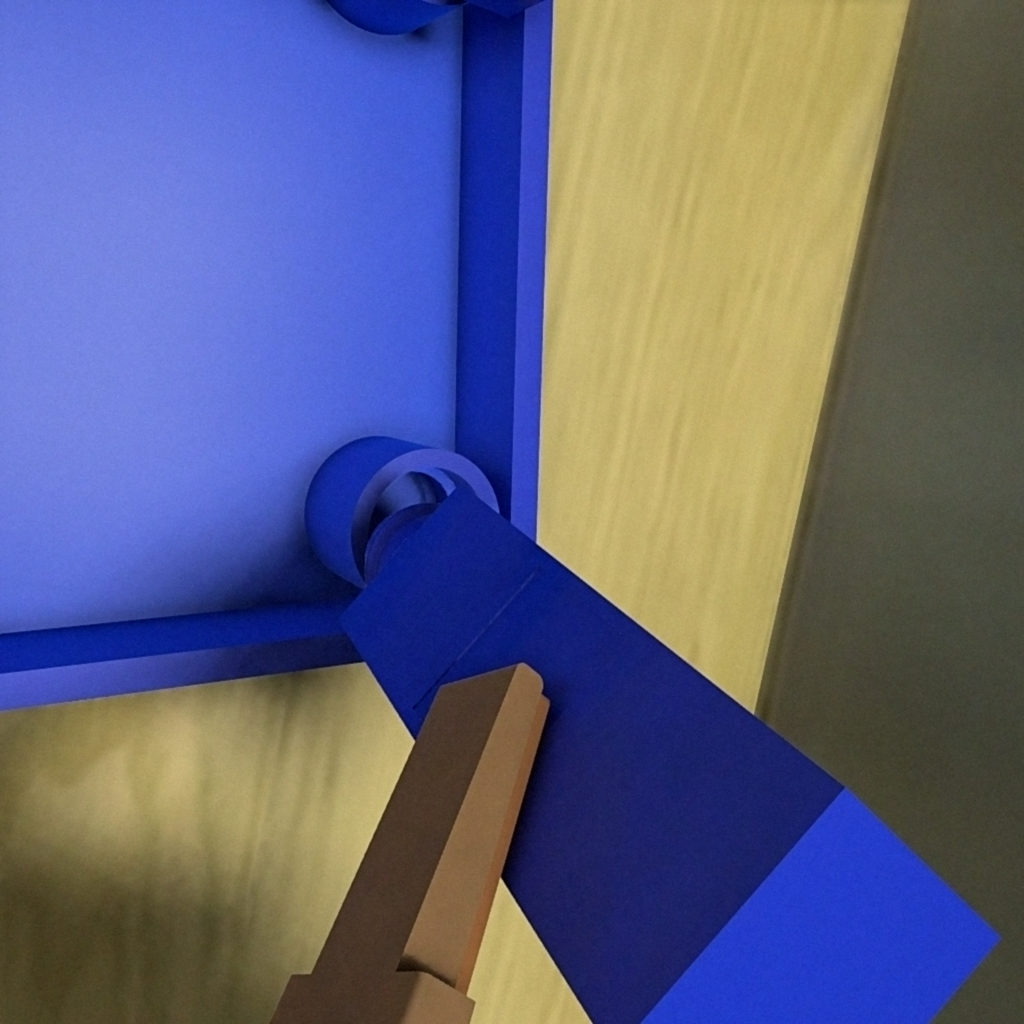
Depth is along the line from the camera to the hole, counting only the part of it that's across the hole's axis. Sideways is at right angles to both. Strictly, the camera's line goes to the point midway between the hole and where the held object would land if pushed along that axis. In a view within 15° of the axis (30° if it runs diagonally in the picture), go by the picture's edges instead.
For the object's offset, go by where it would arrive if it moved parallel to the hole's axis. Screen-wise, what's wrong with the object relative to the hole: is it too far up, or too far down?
It's too far down on the screen.
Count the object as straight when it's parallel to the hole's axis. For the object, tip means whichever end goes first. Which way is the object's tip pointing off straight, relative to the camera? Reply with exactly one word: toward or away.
away
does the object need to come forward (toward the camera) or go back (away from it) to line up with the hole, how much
back, 2.2 mm
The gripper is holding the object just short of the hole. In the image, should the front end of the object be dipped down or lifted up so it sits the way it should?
down
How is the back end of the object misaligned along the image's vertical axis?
Tilted down
